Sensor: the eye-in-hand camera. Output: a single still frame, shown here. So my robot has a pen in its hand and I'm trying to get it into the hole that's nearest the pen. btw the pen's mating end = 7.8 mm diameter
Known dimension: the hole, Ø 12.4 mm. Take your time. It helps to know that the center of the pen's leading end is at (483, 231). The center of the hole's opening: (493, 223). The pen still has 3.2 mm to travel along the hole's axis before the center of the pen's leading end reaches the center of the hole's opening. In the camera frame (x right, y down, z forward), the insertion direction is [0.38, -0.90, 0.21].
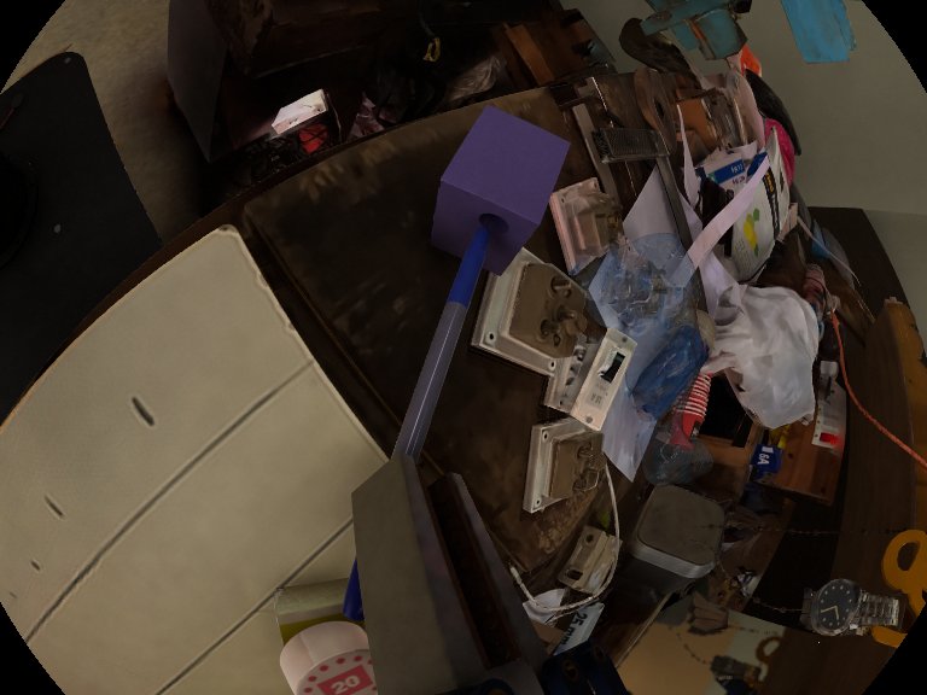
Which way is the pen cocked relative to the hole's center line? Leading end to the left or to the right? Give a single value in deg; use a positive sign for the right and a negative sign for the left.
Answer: -4

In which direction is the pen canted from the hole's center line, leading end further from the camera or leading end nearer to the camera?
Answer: further

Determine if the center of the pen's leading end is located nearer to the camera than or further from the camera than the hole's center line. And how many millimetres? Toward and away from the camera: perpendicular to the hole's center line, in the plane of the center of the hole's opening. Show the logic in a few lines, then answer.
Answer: Leading end at (483, 231), hole at (493, 223)
Gap along the axis ≈ 3.2 mm
Pushed straight in, it lands at (486, 225)
Its miss has a component of 4.9 px further from the camera
Scale that way ≈ 1.31 px/mm
Offset = 4.9 / 1.31 = 3.7 mm
Answer: 3.7 mm further
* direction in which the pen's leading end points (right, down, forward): [0.28, -0.87, 0.40]
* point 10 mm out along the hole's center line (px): (484, 243)
